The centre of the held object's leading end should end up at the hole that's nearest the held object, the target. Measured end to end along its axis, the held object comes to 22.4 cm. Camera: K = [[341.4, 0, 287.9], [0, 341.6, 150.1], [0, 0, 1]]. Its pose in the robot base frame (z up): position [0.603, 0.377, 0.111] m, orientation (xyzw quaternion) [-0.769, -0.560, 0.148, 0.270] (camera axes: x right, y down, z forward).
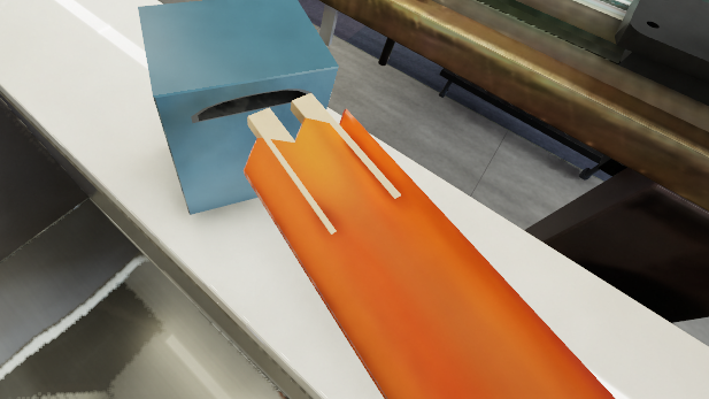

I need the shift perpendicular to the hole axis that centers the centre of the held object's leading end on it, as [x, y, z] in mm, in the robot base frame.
[0.0, -2.4, -8.7]
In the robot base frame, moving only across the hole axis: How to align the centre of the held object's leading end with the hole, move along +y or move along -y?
-y
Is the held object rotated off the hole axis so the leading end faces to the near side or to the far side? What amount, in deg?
near side, 3 degrees
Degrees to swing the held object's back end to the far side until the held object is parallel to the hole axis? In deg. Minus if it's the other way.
-3
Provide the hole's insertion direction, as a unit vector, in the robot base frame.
[-1.00, 0.00, 0.00]
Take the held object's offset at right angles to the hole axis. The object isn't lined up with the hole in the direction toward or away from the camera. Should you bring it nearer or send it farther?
Farther
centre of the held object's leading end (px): (279,108)
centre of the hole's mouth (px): (254,102)
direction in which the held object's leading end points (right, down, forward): [-0.53, -0.71, 0.47]
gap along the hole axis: 10.9 mm
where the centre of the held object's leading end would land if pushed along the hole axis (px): (264,73)
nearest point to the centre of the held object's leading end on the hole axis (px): (267,137)
